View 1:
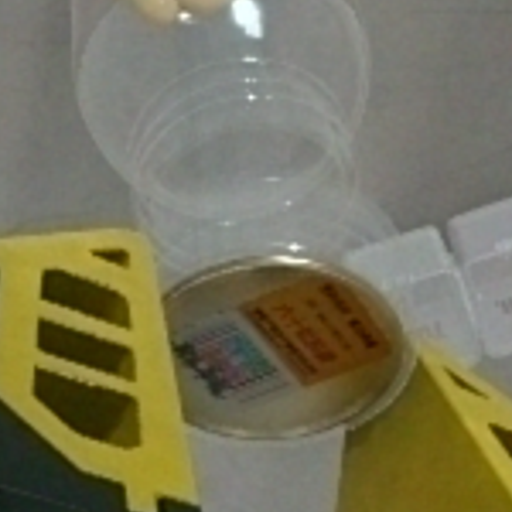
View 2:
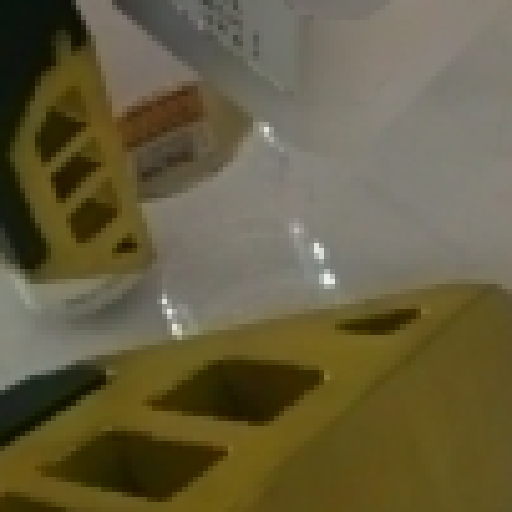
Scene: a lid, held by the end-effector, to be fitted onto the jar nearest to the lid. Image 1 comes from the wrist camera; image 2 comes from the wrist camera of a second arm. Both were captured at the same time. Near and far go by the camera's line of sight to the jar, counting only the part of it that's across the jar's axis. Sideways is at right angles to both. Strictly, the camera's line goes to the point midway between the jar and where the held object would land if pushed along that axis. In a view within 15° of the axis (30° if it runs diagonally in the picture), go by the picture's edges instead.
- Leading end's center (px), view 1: (265, 275)
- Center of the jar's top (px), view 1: (250, 208)
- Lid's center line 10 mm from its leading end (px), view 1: (268, 329)
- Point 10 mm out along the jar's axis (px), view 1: (260, 255)
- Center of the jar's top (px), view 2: (234, 261)
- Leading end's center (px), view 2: (200, 196)
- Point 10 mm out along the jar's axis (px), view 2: (217, 220)
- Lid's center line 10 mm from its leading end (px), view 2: (180, 156)
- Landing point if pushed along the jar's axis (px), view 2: (227, 261)
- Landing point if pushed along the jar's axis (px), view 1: (250, 200)
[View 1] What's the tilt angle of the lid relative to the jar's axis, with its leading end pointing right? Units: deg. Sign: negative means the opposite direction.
5.9
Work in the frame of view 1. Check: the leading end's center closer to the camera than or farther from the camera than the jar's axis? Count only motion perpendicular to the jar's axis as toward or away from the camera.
Closer
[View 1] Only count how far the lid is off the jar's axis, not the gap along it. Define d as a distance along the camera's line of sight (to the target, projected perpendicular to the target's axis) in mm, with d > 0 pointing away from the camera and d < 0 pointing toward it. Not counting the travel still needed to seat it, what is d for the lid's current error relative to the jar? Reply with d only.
-1.6
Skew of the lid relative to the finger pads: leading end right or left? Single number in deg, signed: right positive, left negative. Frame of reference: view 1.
-1.4
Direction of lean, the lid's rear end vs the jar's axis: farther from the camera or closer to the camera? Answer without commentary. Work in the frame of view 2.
Closer
